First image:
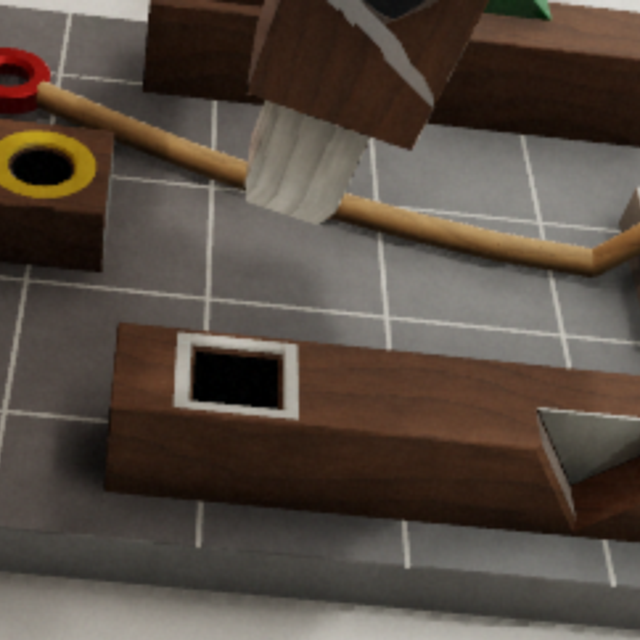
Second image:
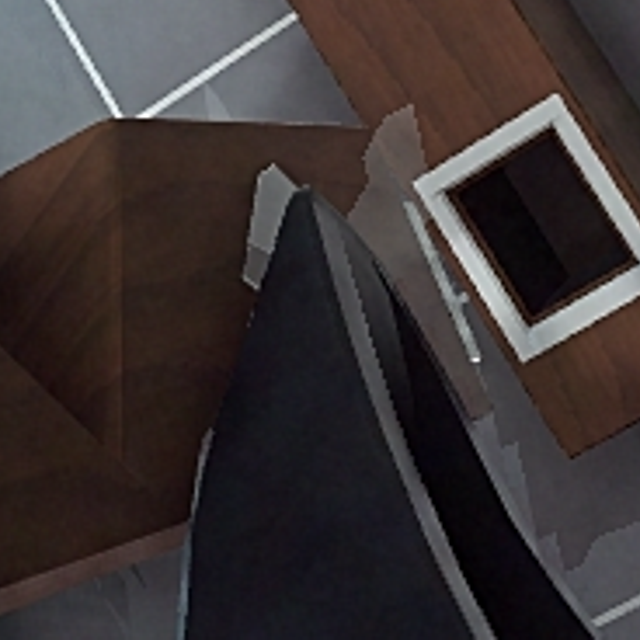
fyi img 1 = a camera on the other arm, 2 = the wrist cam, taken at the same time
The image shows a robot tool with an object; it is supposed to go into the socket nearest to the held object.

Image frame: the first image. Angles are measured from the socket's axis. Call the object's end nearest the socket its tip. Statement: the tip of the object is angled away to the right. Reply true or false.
false
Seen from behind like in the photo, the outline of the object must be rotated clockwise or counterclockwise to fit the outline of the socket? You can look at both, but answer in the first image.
counterclockwise
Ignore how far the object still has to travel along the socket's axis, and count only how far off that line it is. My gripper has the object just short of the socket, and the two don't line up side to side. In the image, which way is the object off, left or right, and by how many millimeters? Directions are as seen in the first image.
Right, 1.5 mm
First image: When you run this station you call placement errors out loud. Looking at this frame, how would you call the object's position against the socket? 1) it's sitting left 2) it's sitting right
2
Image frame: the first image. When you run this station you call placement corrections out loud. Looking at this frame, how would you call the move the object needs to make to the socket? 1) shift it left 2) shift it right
1
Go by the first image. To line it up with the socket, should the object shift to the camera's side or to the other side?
the camera's side
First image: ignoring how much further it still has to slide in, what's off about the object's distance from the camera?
it's too far
